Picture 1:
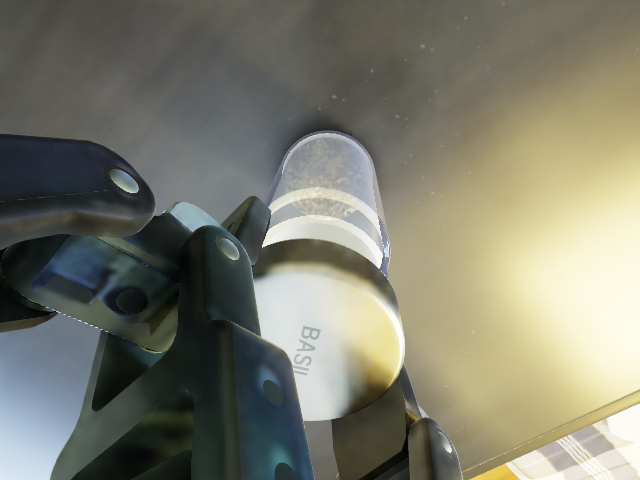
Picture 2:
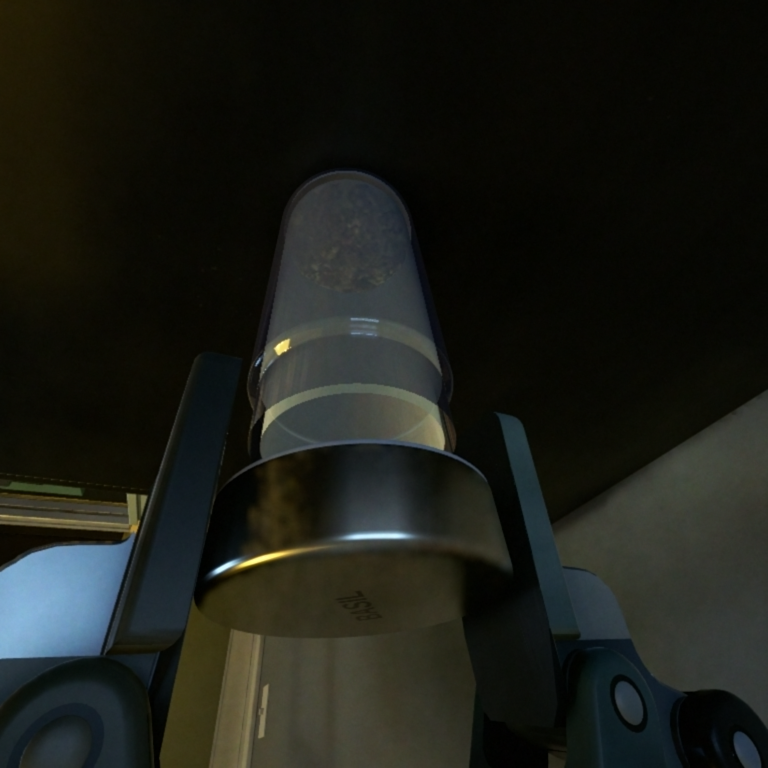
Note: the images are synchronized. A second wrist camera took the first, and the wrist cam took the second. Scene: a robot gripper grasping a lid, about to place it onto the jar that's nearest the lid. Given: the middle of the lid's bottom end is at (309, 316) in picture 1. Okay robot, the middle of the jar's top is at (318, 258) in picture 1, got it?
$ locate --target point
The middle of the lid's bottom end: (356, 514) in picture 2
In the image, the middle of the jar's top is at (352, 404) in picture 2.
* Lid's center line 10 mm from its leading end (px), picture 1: (305, 342)
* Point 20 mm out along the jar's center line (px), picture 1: (314, 296)
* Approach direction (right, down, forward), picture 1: [0.05, -0.47, 0.88]
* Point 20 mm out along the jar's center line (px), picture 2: (355, 490)
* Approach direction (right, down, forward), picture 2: [-0.07, -0.73, 0.67]
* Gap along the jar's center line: 26 mm
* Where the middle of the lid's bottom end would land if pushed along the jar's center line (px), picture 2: (353, 397)
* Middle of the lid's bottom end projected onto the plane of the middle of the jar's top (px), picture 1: (315, 263)
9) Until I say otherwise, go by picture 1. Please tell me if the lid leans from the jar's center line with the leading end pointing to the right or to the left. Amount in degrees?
0°
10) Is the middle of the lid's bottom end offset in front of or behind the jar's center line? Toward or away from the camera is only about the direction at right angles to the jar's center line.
Behind
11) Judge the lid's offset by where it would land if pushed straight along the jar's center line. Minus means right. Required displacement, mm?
-1 mm
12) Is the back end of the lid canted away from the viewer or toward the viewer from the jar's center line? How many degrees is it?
1° toward
